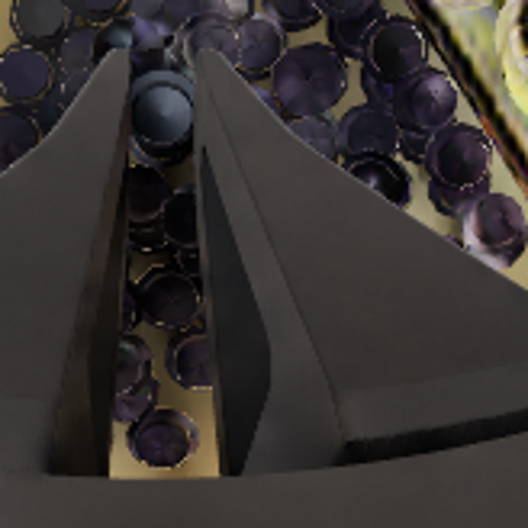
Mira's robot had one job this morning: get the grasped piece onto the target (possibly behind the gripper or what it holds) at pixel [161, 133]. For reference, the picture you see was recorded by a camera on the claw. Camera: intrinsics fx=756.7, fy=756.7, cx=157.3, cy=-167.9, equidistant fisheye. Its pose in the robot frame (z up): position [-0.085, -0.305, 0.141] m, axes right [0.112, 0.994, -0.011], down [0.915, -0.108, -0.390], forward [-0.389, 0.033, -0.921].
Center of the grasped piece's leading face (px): x=161, y=108
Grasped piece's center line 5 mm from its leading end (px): x=162, y=115
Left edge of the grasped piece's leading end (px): x=120, y=108
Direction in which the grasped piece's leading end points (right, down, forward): [-0.03, 0.13, 0.99]

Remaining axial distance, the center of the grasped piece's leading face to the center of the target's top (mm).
Unclear from nearly end-on: roughly 3 to 17 mm. A side view would settle it.
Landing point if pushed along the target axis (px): x=162, y=110

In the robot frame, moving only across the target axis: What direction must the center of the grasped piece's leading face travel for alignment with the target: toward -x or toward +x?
+x

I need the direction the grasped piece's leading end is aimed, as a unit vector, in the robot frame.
[-0.27, -0.01, -0.96]

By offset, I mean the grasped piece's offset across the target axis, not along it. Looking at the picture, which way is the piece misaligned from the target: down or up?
Up

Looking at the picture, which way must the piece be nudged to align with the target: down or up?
Down

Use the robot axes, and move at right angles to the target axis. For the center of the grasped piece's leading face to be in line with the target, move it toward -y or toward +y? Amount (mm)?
-y, 0.6 mm

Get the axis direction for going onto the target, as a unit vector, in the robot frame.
[0.00, 0.00, -1.00]
